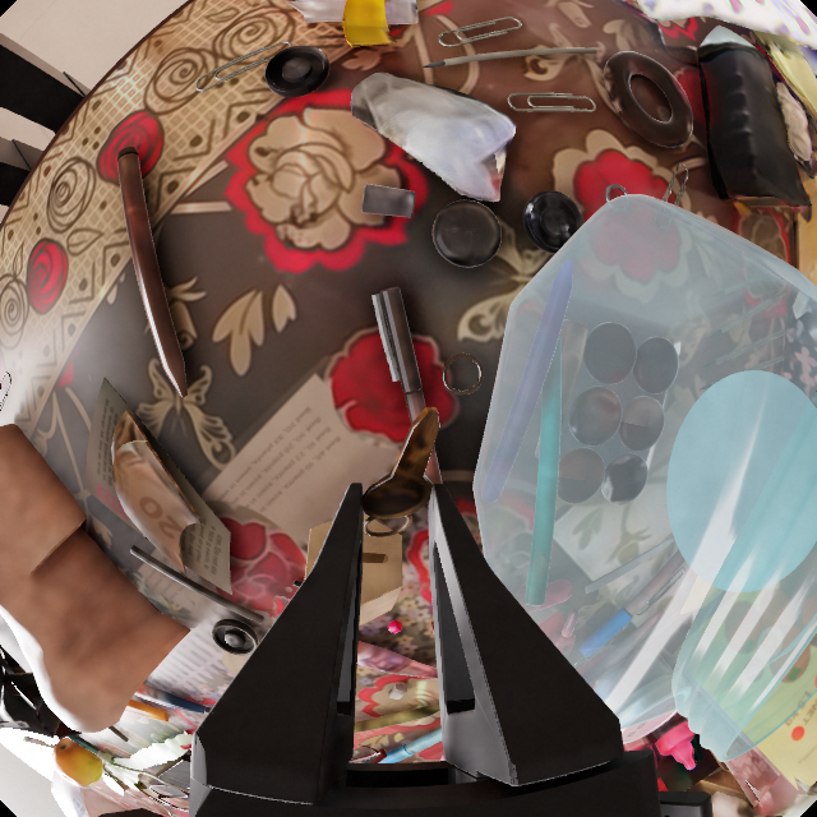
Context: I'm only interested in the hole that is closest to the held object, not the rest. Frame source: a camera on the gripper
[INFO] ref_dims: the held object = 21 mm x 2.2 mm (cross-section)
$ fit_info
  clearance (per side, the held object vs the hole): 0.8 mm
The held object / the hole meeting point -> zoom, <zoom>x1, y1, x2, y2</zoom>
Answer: <zoom>280, 350, 510, 580</zoom>
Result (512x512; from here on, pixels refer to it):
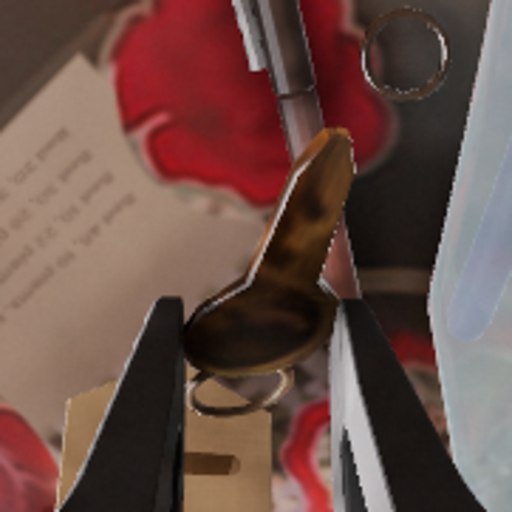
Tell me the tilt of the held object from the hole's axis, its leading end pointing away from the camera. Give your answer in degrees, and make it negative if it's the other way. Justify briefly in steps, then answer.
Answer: Leading end at (228, 414)
50 mm back along its center line: (323, 170)
If it were straight, that would be at (272, 203)
The difference has a component of 44.2 px further from the camera
At about 7.71 px/mm, that's 44.2 / 7.71 = 5.7 mm
Its back end leans asin(5.7 / 50) = 7° that way, so its leading end points nearer to the camera
Answer: -7
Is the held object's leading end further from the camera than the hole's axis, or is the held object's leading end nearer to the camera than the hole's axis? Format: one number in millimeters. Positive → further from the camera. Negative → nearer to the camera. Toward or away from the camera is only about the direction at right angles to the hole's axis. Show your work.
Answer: Leading end at (228, 414), hole at (166, 461)
Gap along the axis ≈ 11.1 mm
Pushed straight in, it lands at (222, 443)
Its miss has a component of 26.5 px further from the camera
Scale that way ≈ 5.92 px/mm
Offset = 26.5 / 5.92 = 4.5 mm
Answer: 4.5
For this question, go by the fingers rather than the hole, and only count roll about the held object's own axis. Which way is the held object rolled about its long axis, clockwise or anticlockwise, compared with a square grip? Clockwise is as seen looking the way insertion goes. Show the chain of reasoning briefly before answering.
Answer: Across its leading end, its midline runs from (197, 417) to (258, 411)
Square in the fingers, that would run from (197, 411) to (259, 417)
So it's rolled about 13° anticlockwise
Answer: anticlockwise
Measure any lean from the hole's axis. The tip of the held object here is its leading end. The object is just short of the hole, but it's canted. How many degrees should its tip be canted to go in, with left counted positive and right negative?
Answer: -6°
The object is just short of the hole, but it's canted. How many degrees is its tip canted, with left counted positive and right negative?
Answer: +6°
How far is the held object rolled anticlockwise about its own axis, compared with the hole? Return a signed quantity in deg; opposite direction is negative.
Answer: 12
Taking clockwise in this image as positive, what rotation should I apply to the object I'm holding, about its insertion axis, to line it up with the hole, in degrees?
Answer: +12°
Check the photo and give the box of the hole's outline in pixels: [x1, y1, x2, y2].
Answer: [93, 446, 240, 475]
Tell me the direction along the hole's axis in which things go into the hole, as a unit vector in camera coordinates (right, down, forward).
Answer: [-0.14, 0.68, 0.72]
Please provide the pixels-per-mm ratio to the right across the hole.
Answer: 6.5
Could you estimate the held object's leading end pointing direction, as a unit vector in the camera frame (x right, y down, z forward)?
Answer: [-0.24, 0.74, 0.63]
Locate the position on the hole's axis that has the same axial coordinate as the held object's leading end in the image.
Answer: (168, 434)
